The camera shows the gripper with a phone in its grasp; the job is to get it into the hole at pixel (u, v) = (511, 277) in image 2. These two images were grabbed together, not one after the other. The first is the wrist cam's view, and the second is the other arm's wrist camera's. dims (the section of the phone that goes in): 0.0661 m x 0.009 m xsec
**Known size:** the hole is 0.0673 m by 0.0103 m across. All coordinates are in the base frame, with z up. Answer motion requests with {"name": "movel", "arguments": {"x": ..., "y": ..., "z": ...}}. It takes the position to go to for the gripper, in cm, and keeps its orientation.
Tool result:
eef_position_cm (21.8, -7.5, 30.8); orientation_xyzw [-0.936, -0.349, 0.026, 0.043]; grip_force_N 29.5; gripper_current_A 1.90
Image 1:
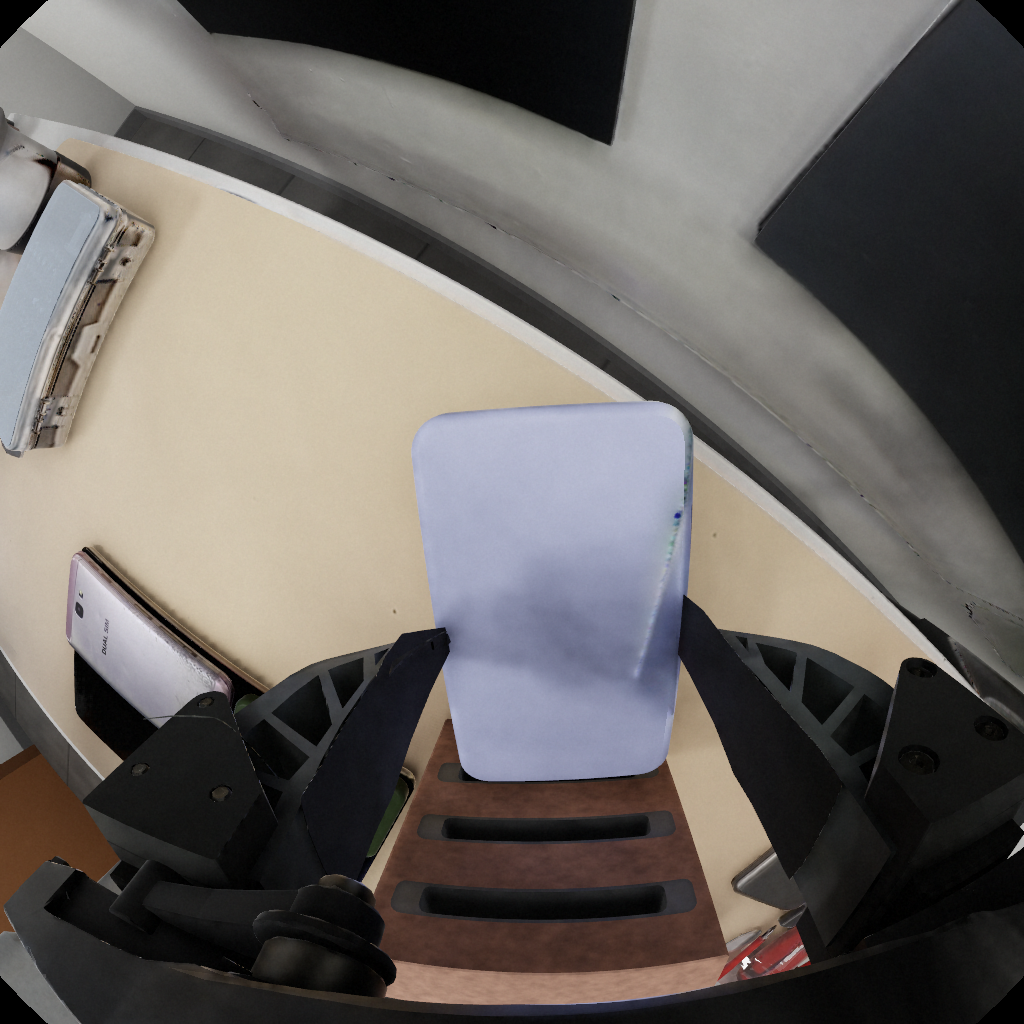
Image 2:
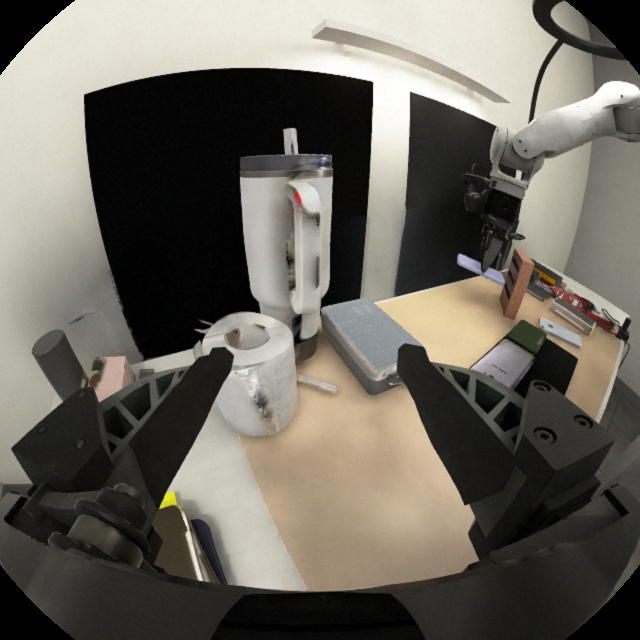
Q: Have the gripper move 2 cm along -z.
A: {"name": "movel", "arguments": {"x": 21.8, "y": -7.5, "z": 28.8}}
